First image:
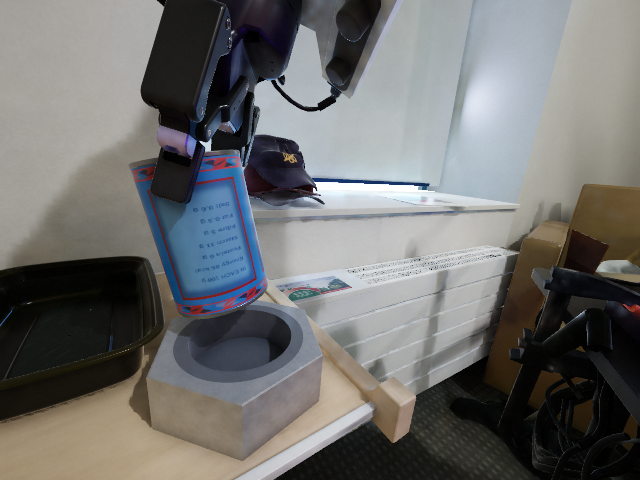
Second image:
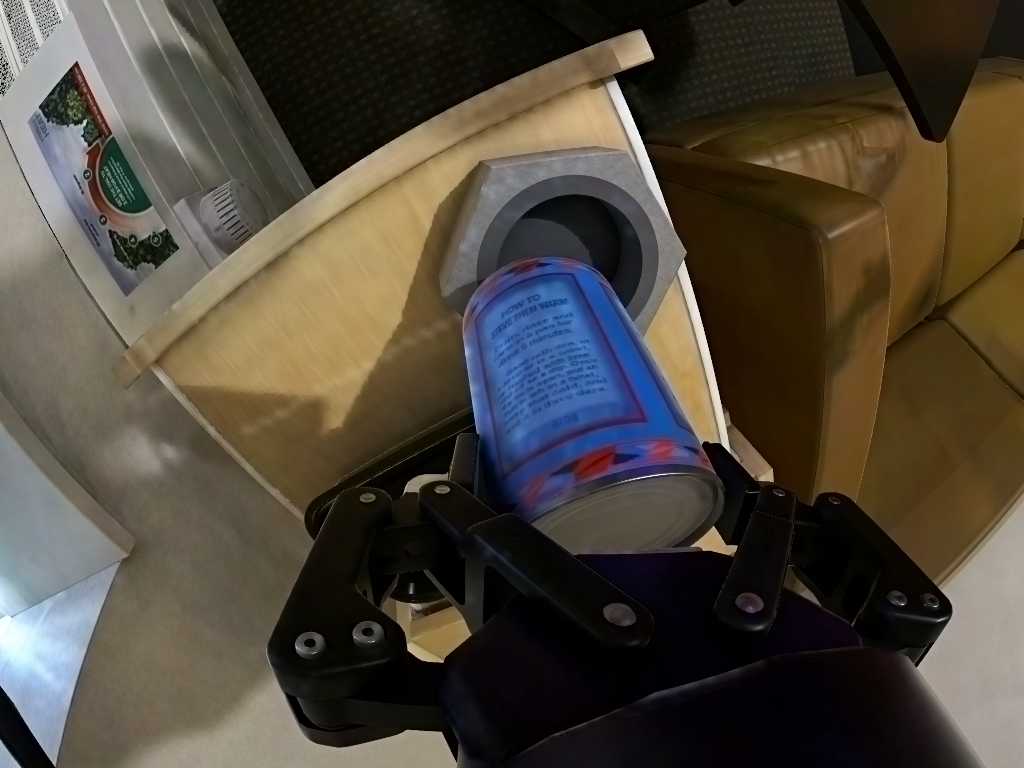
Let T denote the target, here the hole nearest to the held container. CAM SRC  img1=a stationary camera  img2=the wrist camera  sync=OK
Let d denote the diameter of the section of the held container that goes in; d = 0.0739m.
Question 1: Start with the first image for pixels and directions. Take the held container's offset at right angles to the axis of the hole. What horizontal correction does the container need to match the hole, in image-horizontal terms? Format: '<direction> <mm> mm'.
right 13 mm

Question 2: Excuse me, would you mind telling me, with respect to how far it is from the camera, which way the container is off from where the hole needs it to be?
Too far from the camera

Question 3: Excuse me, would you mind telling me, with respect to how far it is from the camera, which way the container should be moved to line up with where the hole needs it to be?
Nearer the camera

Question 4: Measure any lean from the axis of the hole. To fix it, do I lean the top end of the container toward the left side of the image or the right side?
Right side
